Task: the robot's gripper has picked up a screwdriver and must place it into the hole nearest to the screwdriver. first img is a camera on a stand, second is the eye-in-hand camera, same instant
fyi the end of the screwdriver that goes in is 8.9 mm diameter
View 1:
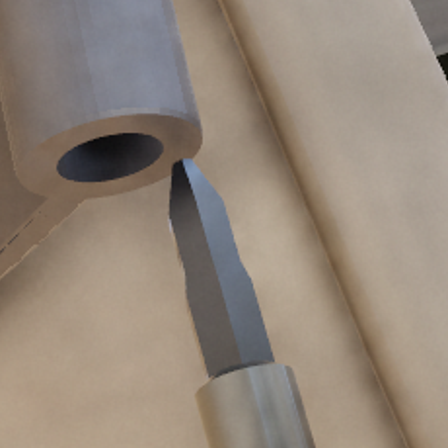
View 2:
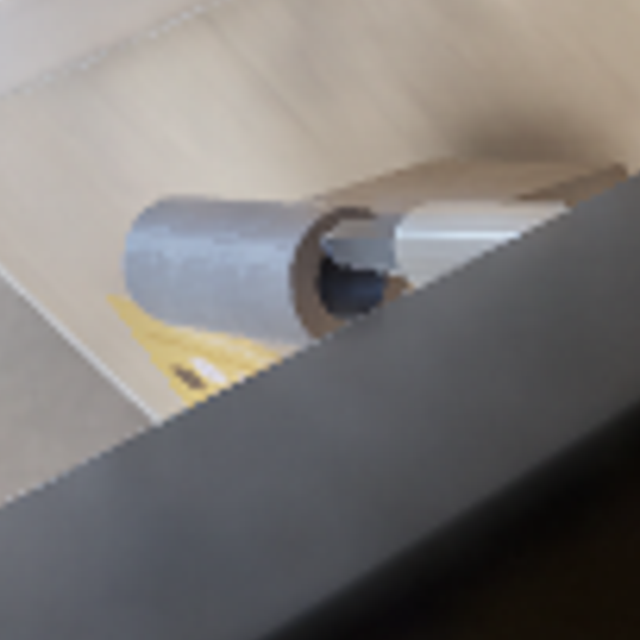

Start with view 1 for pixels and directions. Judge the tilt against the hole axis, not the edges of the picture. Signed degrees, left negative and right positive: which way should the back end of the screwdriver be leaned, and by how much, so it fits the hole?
-3°
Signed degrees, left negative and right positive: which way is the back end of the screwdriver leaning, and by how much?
+3°
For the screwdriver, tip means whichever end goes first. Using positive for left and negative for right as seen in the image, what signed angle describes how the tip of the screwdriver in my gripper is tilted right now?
3°
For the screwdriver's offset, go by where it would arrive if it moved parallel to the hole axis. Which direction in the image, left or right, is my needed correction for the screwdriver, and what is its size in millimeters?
Left, 6 mm
